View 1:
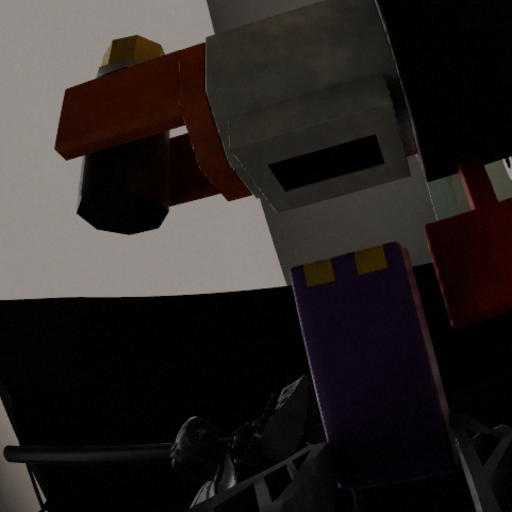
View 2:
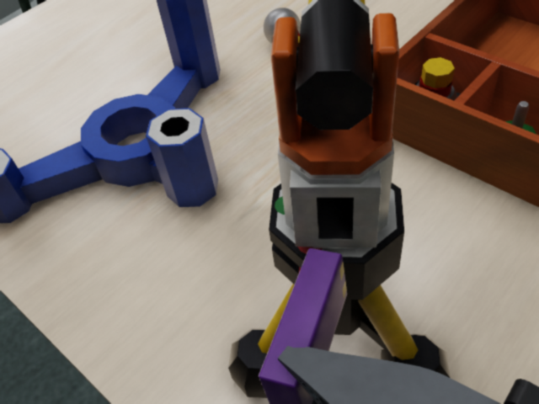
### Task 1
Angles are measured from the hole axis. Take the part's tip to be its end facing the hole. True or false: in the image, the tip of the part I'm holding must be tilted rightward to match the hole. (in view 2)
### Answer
False
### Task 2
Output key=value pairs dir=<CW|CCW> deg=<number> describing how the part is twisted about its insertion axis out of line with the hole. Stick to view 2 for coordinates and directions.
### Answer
dir=CCW deg=4.9
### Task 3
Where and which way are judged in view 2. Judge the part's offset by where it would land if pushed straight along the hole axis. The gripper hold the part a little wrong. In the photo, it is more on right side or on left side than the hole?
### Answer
Left side
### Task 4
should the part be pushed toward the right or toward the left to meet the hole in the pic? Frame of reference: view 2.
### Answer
toward the right
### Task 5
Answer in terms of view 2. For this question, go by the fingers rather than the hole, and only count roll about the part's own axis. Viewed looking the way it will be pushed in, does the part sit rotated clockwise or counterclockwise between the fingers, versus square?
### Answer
counterclockwise
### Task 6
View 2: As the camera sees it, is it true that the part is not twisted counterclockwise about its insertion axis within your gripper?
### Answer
No
